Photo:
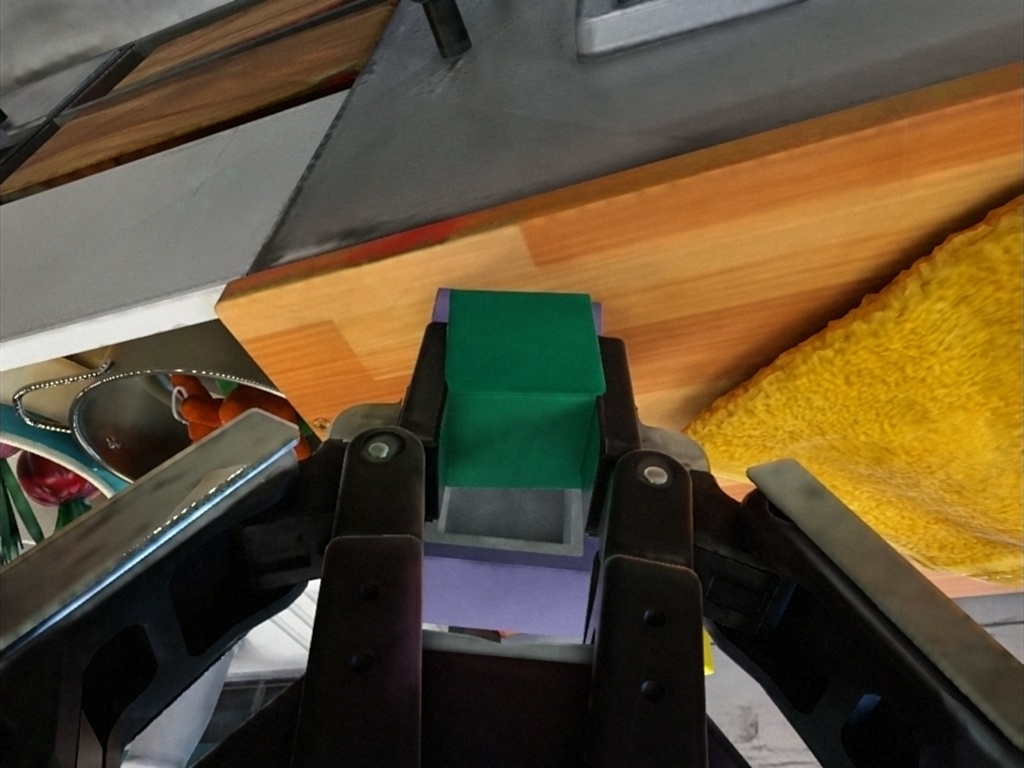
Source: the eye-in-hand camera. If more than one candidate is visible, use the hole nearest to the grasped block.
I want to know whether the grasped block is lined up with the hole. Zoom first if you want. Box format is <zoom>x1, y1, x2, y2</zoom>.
<zoom>370, 290, 670, 590</zoom>
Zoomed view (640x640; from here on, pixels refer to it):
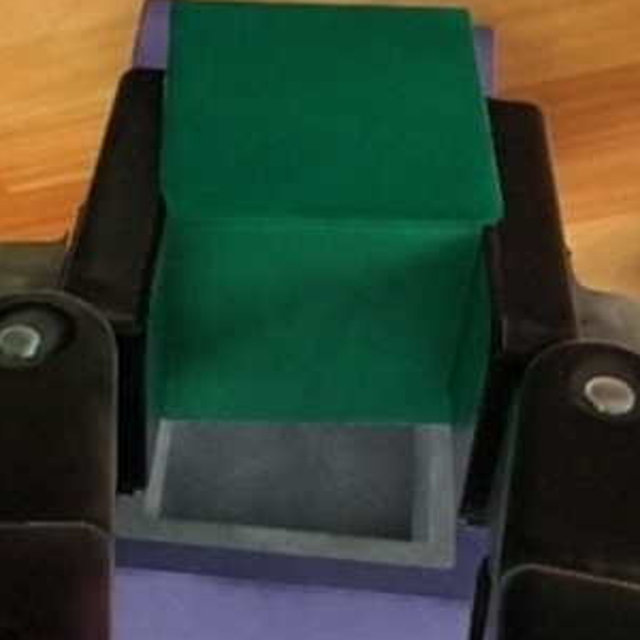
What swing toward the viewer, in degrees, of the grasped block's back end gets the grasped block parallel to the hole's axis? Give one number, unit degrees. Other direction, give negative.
1
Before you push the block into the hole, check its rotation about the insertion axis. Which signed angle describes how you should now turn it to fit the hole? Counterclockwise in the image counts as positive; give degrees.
-6°
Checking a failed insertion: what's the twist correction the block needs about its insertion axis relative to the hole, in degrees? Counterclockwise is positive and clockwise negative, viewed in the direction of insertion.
-6°
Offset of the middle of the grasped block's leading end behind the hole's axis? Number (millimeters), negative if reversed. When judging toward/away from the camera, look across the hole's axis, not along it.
1.8
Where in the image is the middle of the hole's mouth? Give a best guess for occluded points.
[296, 412]
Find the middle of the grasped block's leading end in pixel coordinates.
[306, 310]
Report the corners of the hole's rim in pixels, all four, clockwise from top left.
[179, 295], [432, 319], [428, 543], [142, 516]
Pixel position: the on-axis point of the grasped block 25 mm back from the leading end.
[323, 135]
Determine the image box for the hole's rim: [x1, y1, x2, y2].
[142, 295, 432, 543]
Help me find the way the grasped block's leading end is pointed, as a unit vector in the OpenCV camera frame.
[-0.06, 0.70, 0.72]
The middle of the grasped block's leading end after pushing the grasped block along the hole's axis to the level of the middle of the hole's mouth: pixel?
[298, 399]
